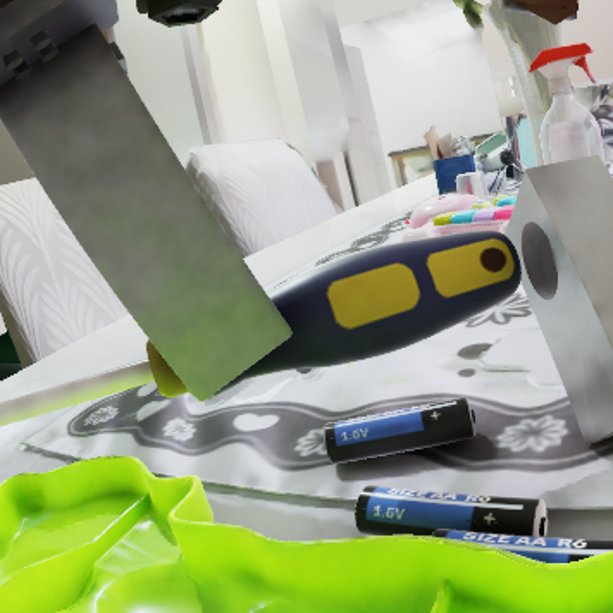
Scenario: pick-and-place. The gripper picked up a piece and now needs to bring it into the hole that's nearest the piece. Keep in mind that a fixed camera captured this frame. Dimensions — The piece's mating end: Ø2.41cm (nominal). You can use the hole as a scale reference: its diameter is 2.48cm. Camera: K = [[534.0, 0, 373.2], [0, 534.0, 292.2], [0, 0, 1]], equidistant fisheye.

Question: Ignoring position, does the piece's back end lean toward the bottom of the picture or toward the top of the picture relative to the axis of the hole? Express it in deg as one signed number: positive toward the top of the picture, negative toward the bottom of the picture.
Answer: -2

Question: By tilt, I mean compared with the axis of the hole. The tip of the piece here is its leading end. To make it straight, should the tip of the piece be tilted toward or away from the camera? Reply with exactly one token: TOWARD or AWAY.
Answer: TOWARD

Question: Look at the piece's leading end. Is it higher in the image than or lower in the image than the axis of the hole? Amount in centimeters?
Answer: 0.2 cm higher

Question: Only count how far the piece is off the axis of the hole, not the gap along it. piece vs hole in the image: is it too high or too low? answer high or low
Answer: high

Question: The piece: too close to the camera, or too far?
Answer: Too far
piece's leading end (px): (505, 261)
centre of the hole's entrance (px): (538, 261)
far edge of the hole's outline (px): (524, 264)
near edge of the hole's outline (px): (555, 257)
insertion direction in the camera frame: [0.96, -0.25, 0.09]
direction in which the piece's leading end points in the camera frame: [0.91, -0.27, 0.32]
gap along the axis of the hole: 0.9 cm
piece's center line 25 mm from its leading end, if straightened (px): (430, 281)
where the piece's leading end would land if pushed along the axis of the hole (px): (531, 255)
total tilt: 14°
